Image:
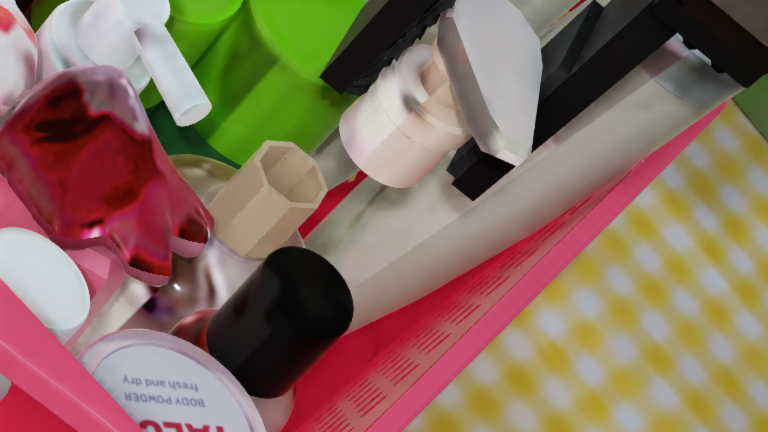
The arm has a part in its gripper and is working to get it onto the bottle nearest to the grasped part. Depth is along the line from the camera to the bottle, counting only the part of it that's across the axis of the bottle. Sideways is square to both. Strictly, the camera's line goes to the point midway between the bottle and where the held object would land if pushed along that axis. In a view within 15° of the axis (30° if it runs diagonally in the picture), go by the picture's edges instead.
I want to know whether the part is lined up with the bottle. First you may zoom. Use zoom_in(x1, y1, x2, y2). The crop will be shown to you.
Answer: zoom_in(170, 0, 520, 350)
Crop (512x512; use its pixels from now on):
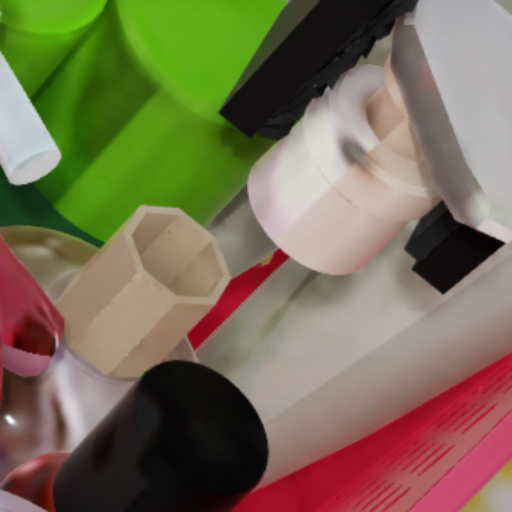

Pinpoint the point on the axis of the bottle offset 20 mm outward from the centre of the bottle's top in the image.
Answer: (245, 183)

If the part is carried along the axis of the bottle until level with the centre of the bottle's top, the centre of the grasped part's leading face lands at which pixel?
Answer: (253, 272)

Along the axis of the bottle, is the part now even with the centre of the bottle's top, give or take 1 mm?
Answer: no

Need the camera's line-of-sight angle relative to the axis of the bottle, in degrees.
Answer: 50

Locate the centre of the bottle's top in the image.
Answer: (177, 255)

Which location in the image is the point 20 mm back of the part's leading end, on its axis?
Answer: (381, 139)

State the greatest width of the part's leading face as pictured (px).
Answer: 149

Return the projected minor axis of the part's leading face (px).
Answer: 91

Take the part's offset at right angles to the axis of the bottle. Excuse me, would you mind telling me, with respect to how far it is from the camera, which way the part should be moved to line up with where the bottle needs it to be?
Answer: Nearer the camera

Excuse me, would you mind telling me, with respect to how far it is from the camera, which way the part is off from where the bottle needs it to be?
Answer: Too far from the camera

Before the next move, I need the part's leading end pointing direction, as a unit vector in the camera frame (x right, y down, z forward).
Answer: [-0.55, 0.56, 0.63]

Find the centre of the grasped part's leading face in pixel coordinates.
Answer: (310, 213)
